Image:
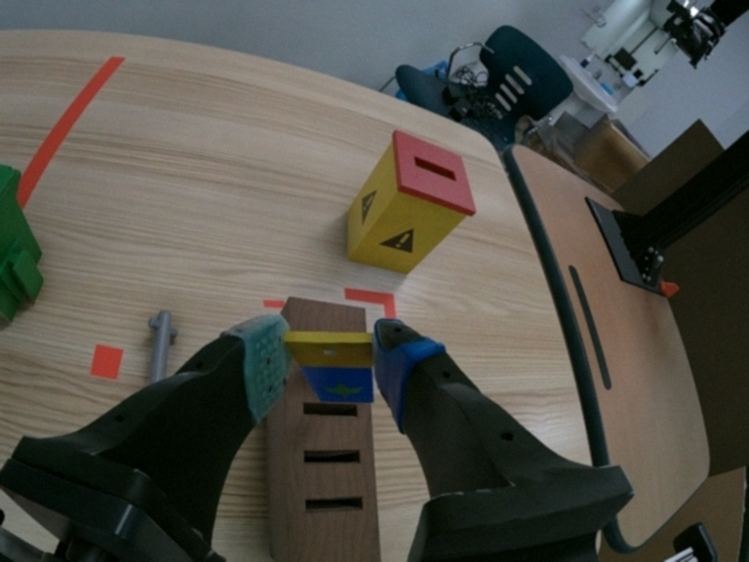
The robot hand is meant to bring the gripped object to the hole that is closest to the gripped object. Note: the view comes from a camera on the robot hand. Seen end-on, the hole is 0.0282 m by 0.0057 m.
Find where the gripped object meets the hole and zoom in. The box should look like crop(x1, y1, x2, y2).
crop(280, 260, 580, 560)
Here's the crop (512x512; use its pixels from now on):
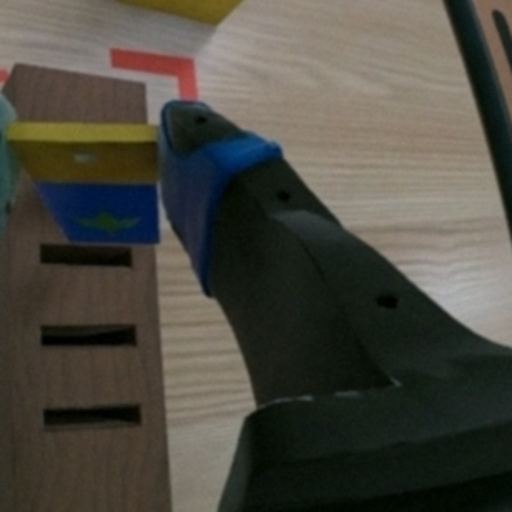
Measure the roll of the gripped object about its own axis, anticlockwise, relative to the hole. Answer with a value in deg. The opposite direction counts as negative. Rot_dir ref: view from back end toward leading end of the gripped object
-5
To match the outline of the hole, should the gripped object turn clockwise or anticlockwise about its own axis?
anticlockwise
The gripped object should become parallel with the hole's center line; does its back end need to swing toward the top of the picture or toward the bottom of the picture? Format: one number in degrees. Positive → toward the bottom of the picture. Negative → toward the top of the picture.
14
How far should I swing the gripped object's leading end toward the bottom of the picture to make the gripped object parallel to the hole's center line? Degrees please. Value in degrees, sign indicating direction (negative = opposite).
-14
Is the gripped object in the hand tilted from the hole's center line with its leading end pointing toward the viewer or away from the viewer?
away
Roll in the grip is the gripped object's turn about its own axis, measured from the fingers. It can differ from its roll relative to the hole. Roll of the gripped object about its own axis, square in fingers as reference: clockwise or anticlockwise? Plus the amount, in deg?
clockwise, 1°
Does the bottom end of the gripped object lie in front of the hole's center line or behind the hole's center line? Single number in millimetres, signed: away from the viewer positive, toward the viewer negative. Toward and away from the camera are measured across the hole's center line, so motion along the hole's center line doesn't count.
5.1
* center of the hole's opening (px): (86, 256)
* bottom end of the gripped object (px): (114, 238)
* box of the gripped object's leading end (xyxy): [68, 231, 160, 244]
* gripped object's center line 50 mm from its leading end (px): (96, 181)
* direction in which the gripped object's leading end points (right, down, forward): [0.01, 0.53, 0.85]
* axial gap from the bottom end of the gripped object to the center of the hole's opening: 12.9 mm
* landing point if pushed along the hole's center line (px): (98, 246)
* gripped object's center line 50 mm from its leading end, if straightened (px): (200, 190)
